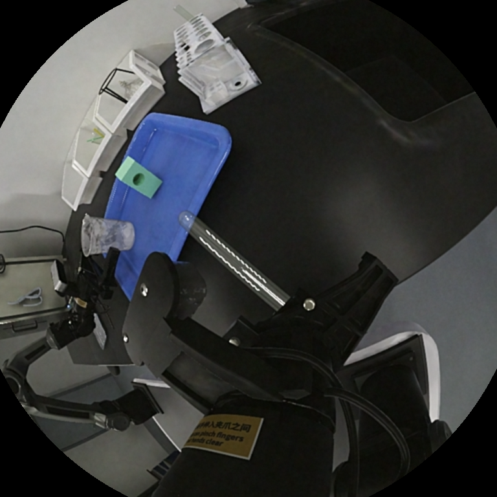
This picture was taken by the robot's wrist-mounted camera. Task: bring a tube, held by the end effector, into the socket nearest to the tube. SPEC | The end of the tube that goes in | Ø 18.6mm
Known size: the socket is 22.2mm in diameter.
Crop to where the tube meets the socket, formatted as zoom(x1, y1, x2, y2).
zoom(110, 130, 240, 260)
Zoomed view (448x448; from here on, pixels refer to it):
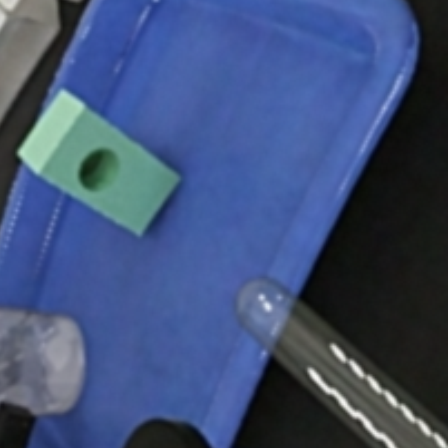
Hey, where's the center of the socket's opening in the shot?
(99, 170)
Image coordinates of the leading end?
(244, 289)
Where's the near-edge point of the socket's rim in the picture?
(84, 157)
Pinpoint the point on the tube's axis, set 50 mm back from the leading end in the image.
(351, 386)
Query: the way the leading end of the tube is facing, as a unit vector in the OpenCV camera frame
[-0.75, -0.63, 0.18]
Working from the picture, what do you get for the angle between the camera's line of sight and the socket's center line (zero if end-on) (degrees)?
31°
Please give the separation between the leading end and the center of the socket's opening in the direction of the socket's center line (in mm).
139.4 mm
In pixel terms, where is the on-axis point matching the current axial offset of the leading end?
(263, 306)
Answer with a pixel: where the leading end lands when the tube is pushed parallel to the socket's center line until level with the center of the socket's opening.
(83, 155)
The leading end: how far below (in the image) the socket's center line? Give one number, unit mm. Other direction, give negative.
-0.4
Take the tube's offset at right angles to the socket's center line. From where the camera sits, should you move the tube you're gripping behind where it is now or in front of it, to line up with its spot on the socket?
Behind
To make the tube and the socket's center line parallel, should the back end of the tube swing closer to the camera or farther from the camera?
Closer
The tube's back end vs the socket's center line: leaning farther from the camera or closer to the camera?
Farther
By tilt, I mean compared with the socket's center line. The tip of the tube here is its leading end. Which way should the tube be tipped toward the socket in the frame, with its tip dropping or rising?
dropping
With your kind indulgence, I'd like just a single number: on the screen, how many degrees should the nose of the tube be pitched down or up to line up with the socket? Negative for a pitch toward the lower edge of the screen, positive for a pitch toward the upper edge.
-3°
